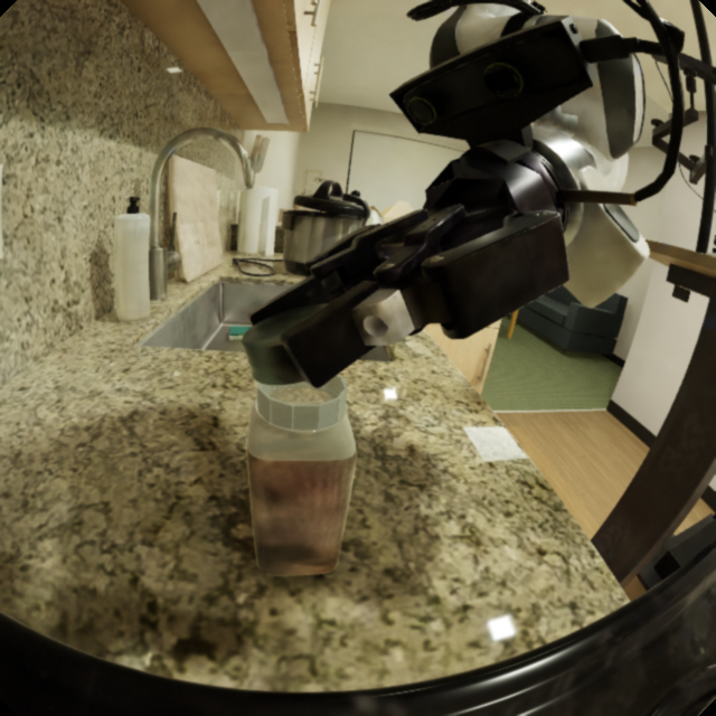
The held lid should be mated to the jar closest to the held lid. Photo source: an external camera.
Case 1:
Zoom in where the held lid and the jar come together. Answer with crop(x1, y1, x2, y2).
crop(200, 270, 360, 430)
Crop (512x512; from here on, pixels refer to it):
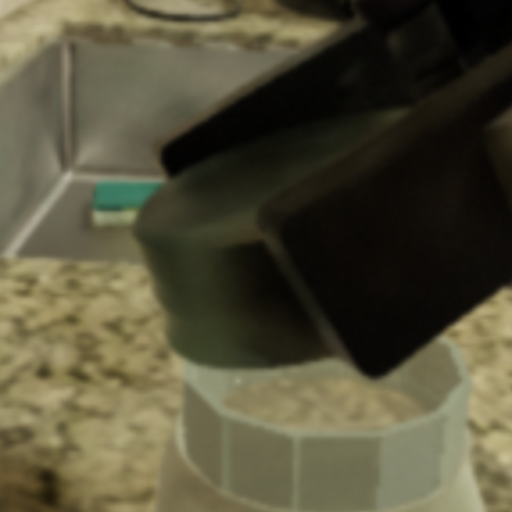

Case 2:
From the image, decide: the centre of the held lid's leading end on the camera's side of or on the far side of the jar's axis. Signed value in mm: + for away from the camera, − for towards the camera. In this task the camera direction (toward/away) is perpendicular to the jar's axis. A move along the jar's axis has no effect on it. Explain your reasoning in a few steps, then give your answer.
Lower end at (331, 283), jar at (326, 362)
Gap along the axis ≈ 11.7 mm
Pushed straight on, it lands at (327, 362)
Its miss has a component of 0.7 px towards the camera
Scale that way ≈ 3.52 px/mm
Offset = 0.7 / 3.52 = 0.2 mm
=> -0.2

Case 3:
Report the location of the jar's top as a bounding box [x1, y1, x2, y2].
[183, 301, 469, 438]

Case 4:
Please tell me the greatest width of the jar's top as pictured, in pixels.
288 px

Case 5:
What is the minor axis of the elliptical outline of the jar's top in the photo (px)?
137 px

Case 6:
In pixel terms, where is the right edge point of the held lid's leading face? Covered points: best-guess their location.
(501, 240)

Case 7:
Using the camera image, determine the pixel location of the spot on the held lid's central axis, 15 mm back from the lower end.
(299, 175)

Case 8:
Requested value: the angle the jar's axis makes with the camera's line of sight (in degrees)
62°

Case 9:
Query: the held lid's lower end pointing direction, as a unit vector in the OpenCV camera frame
[0.21, 0.89, 0.40]

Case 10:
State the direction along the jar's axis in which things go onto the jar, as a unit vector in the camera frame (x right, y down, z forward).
[-0.12, 0.91, 0.39]

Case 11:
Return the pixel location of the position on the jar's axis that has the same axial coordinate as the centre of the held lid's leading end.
(330, 282)

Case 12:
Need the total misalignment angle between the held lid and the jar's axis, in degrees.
19°
